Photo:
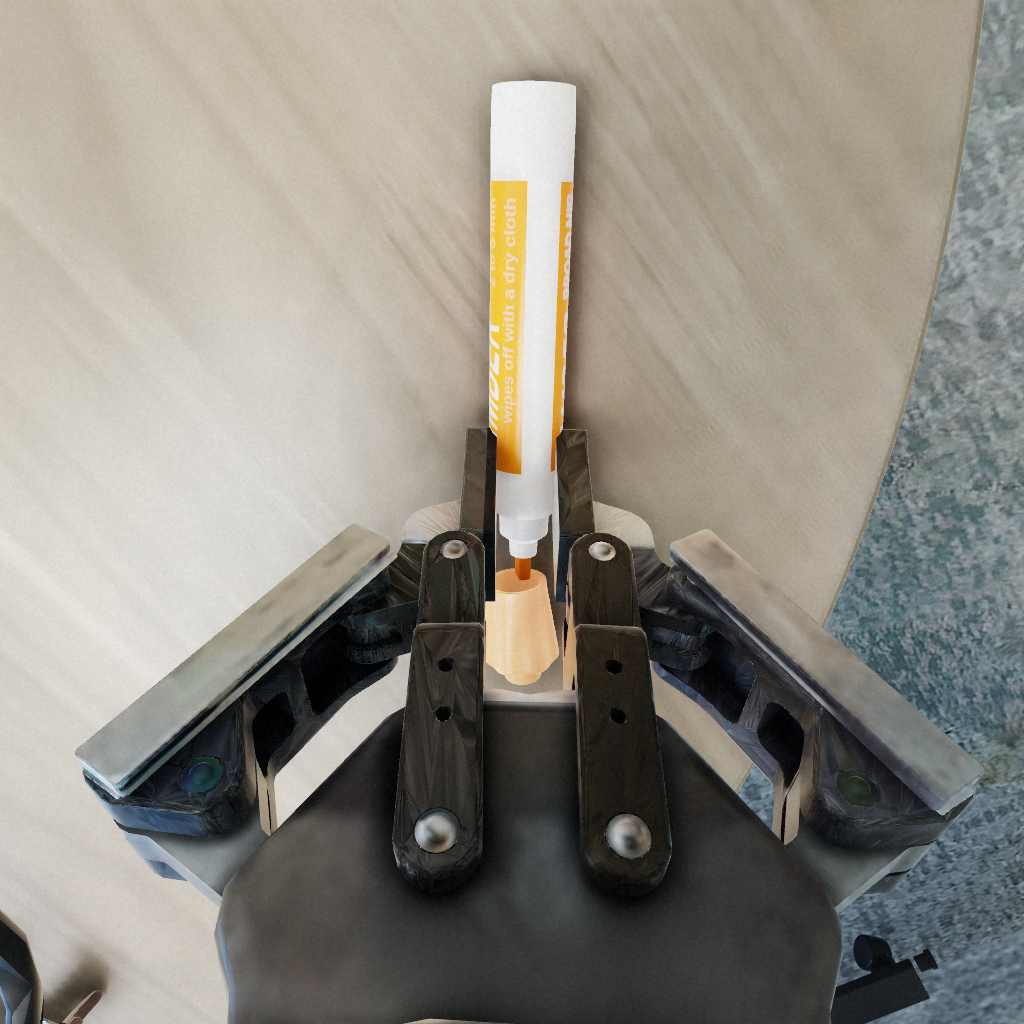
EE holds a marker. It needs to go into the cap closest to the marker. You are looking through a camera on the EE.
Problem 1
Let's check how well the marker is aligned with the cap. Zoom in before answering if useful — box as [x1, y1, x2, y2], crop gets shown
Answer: [470, 440, 640, 610]
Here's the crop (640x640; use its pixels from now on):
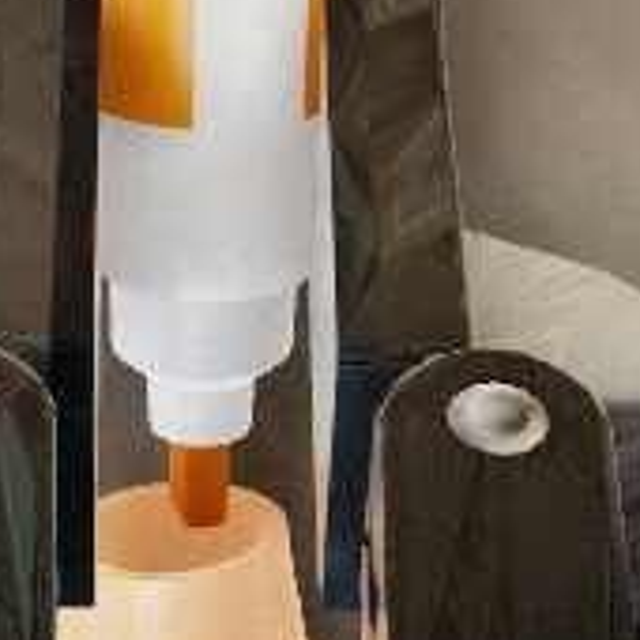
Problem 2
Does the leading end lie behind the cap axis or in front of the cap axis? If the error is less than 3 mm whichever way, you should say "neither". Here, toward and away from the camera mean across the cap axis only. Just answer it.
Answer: neither
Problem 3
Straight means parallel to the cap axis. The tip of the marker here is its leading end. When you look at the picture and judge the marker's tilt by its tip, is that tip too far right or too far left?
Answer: The tip is too far left.
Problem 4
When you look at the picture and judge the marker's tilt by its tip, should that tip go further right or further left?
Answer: The tip should go further right.
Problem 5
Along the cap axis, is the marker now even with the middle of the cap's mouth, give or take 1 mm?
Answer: Yes
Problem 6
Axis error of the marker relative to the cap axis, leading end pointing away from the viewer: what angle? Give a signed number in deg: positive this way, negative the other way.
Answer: 3
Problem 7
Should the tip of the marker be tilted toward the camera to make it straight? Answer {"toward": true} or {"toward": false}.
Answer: {"toward": true}
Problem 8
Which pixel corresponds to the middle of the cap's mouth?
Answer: (172, 528)
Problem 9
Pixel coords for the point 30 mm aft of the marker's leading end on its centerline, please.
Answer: (207, 102)
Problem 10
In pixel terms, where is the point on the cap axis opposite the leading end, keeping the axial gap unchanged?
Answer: (171, 520)
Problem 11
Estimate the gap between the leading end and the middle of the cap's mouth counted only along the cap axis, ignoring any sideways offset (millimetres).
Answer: 1 mm
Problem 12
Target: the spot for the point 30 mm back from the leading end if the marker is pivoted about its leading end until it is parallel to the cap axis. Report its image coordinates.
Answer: (165, 96)
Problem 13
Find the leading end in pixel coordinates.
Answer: (198, 515)
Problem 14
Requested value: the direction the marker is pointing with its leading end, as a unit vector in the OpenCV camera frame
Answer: [-0.01, 0.92, 0.39]
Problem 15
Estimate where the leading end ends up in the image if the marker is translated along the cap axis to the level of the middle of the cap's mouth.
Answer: (198, 523)
